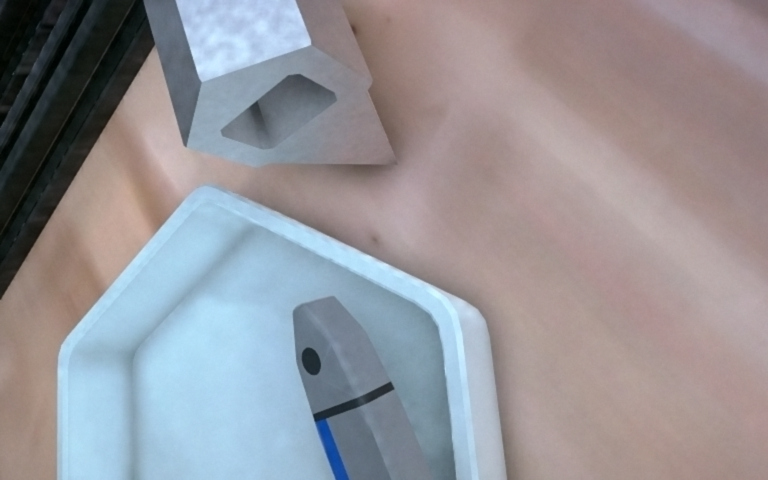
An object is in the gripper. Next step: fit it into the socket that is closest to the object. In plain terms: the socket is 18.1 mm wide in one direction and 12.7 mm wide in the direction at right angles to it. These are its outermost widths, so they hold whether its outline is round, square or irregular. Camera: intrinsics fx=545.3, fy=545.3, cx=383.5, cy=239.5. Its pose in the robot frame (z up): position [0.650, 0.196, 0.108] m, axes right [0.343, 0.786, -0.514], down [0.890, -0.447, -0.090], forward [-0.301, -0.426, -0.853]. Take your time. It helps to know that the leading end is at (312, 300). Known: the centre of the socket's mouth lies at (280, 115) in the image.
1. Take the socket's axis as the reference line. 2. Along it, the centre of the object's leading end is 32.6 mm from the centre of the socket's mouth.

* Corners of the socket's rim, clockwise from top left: (215, 134), (293, 70), (342, 96), (268, 151)
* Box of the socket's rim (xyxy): [215, 70, 342, 151]
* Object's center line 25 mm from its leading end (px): (379, 468)
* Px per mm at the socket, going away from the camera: 3.4
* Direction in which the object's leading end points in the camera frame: [-0.39, -0.90, 0.19]
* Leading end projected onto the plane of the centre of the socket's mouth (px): (252, 117)
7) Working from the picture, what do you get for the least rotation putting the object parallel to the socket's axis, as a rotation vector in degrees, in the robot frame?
[0, -7, 1]
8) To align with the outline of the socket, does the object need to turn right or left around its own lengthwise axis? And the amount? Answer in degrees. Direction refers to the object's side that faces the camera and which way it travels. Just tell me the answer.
Right, 14°
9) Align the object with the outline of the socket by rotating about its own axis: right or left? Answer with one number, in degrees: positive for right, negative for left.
14
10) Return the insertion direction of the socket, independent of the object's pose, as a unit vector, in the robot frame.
[-1.00, 0.00, 0.00]
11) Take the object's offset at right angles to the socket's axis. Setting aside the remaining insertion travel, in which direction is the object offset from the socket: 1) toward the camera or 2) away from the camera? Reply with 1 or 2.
1
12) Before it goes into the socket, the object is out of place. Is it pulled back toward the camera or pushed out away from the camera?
Pulled back
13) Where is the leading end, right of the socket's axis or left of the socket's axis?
Left
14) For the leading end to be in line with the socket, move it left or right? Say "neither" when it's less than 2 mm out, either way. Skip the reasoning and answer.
Right
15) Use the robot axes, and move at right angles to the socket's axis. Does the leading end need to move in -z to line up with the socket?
Yes
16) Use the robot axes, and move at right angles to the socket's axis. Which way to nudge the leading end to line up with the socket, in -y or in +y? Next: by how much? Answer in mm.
+y, 2.7 mm
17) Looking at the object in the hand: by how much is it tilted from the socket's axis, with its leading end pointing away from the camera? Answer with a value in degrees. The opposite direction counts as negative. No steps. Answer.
-6
